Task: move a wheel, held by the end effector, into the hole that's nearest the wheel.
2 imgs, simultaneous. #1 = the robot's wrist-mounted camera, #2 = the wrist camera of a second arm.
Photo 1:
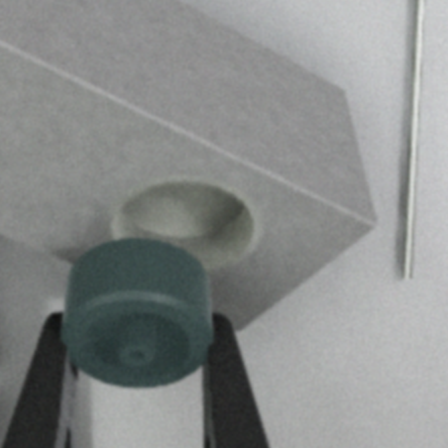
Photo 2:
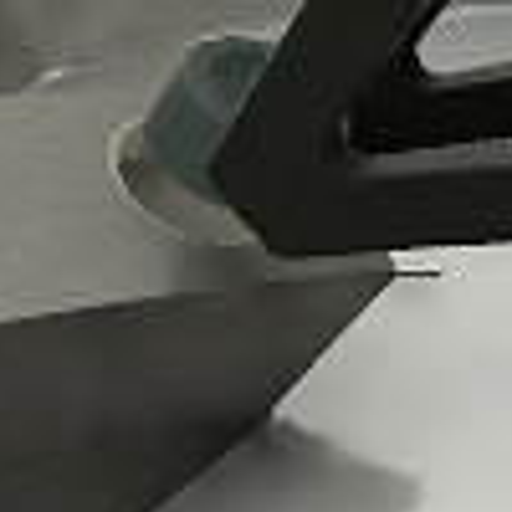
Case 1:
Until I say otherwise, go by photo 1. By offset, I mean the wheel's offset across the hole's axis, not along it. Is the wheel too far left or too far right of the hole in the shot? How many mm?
Left, 6.6 mm

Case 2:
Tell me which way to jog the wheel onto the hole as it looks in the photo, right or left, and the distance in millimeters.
Right, 6.6 millimeters

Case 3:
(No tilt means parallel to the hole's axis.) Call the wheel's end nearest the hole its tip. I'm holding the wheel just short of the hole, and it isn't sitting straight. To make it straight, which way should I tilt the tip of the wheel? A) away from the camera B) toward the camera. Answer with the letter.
B

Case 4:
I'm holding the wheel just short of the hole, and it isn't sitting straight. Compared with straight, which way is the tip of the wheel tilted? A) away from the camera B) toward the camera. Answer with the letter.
A

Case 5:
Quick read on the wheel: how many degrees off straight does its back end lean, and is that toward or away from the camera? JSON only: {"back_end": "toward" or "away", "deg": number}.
{"back_end": "toward", "deg": 4}

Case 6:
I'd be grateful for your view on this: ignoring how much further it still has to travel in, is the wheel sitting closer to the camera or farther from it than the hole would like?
farther

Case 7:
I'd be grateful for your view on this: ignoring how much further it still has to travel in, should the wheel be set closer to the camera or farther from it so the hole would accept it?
closer
